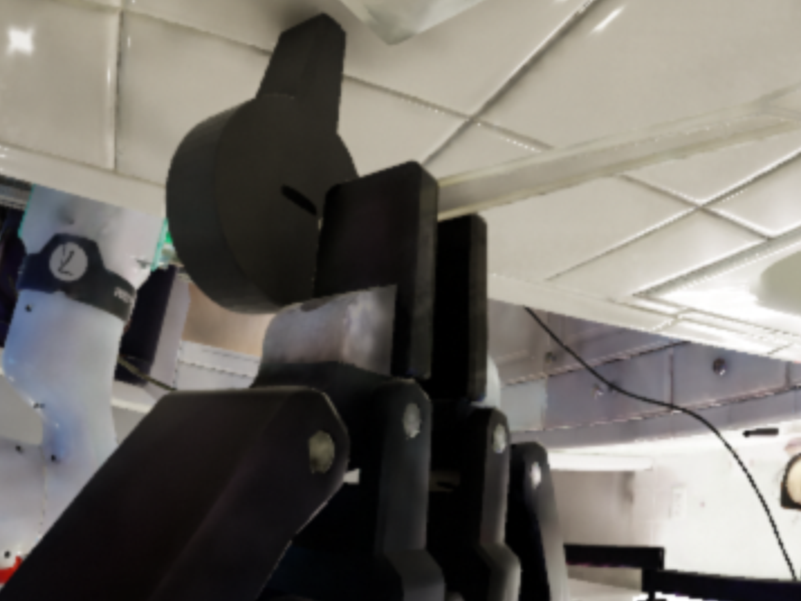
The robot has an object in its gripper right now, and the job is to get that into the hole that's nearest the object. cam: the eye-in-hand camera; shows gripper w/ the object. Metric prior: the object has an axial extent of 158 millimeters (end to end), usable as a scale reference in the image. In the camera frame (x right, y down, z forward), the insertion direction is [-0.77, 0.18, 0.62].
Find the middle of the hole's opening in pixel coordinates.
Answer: (300, 199)
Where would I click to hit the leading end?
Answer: (321, 228)
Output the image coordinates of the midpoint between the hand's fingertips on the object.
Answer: (408, 202)
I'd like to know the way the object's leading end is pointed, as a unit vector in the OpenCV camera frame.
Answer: [-0.76, 0.20, 0.62]
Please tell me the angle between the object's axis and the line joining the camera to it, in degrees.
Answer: 50°
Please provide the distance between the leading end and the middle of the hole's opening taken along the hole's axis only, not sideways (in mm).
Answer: 2.2 mm
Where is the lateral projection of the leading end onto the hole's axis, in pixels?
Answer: (307, 197)
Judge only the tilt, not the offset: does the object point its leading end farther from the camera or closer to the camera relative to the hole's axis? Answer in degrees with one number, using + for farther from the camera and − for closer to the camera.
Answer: 0
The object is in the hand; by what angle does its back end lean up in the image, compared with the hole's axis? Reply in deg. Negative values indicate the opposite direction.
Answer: 1
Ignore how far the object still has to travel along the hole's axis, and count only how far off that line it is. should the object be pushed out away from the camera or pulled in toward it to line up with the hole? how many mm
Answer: pulled in toward the camera, 2.3 mm
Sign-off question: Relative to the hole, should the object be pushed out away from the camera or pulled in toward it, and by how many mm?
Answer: In toward the camera, 2.3 mm
